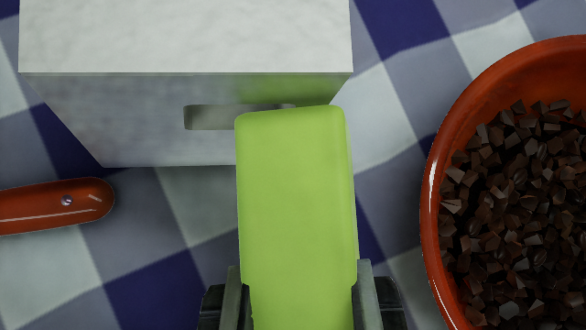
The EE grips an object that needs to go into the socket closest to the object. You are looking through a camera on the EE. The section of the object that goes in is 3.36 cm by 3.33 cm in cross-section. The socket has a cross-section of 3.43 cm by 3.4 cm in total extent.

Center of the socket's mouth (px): (237, 118)
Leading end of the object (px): (294, 119)
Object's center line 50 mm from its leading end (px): (304, 277)
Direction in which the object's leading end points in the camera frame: [-0.06, -0.98, 0.18]
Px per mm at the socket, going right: 3.1
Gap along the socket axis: 2 mm
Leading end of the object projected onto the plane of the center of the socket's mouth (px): (294, 113)
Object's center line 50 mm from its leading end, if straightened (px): (302, 277)
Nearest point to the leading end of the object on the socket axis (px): (237, 123)
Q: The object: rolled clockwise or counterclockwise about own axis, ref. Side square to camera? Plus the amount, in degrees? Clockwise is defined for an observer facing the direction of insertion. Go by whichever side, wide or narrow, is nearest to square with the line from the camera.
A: Counterclockwise, 8.0 degrees
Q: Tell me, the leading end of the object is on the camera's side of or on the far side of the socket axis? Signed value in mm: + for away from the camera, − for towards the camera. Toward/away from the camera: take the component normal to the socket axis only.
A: -3
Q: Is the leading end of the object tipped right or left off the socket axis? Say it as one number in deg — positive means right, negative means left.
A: -0.4
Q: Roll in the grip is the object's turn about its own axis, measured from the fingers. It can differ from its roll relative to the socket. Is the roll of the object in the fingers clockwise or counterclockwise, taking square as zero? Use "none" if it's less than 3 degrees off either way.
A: Counterclockwise
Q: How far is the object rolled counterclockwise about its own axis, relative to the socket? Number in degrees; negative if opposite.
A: 17.3
